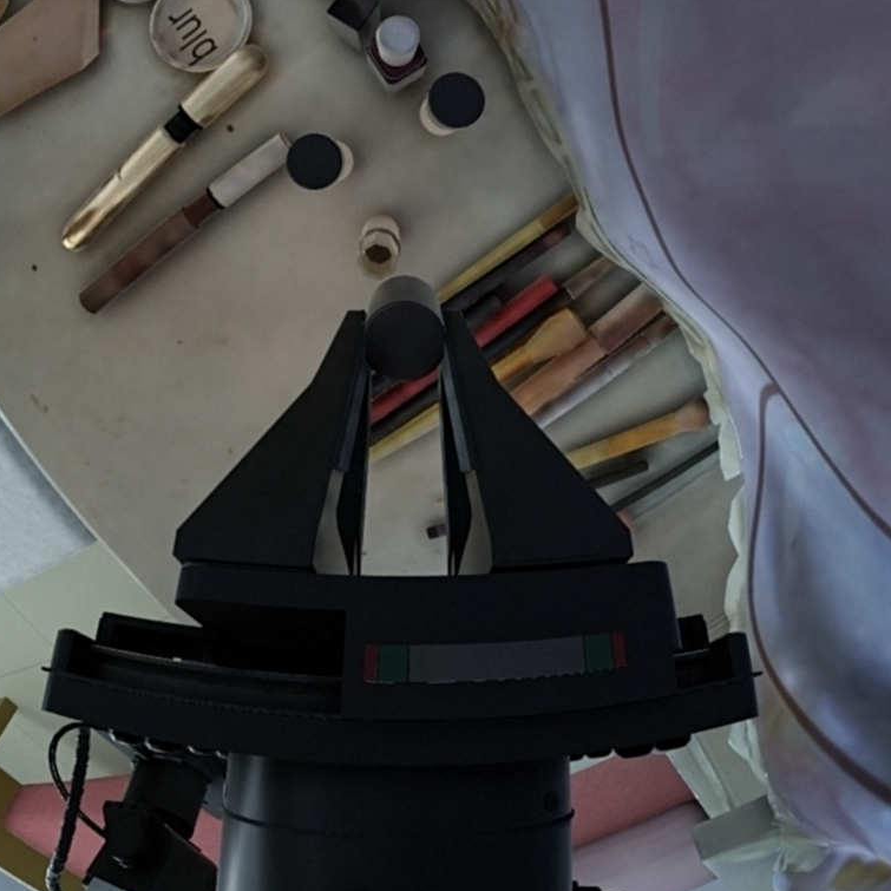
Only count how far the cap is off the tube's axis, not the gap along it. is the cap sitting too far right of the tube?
yes
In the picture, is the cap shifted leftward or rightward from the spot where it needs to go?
It's shifted rightward.
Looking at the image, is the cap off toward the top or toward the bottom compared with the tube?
It's off toward the bottom of the image.
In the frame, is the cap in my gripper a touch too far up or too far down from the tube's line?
down
